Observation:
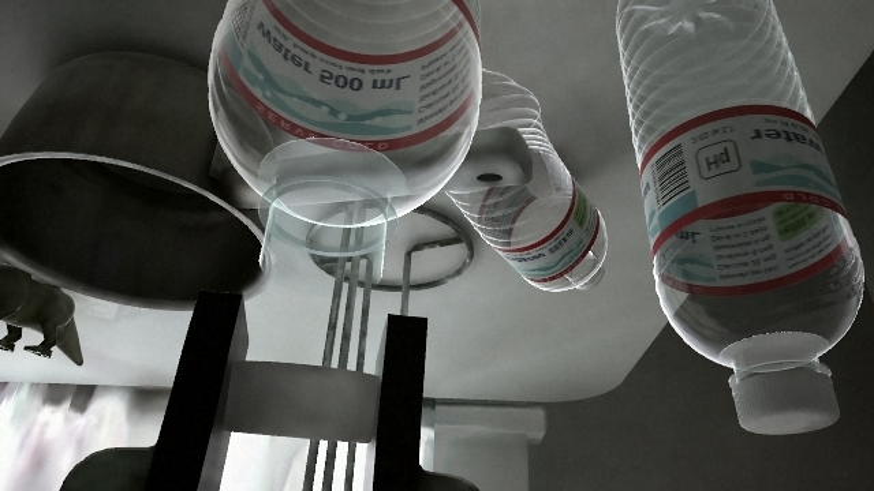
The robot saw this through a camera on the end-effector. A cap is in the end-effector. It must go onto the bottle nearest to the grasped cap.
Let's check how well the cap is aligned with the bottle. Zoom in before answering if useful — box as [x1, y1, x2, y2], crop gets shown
[70, 70, 490, 490]
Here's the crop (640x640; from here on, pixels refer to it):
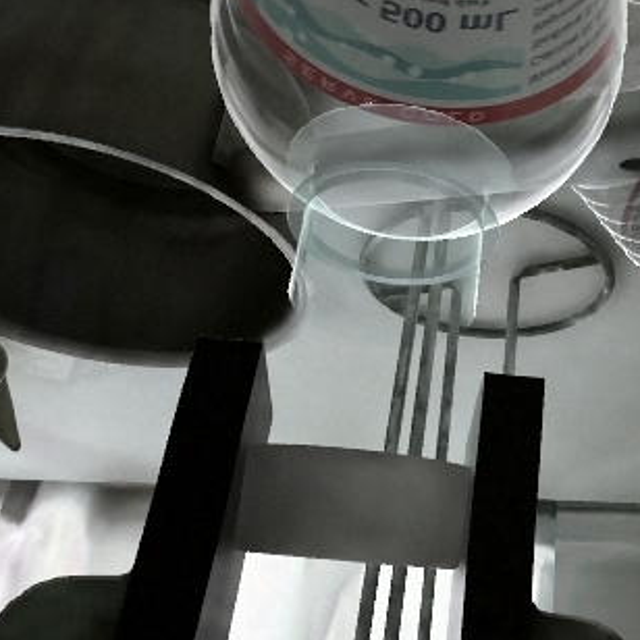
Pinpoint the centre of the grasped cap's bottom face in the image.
[361, 460]
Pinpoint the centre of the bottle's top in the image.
[393, 233]
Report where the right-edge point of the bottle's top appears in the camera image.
[498, 248]
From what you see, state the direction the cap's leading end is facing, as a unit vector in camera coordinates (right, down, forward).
[0.08, -0.95, 0.29]
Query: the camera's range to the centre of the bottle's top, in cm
13.5 cm
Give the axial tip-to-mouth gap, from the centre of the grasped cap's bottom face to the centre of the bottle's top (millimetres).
32.1 mm
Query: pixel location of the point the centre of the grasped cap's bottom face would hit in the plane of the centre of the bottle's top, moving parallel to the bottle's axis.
[394, 233]
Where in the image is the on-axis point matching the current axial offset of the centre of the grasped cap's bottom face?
[360, 460]
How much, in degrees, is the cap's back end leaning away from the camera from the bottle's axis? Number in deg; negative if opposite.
+15
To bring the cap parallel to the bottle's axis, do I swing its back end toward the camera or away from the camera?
toward
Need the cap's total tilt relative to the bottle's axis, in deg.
15°
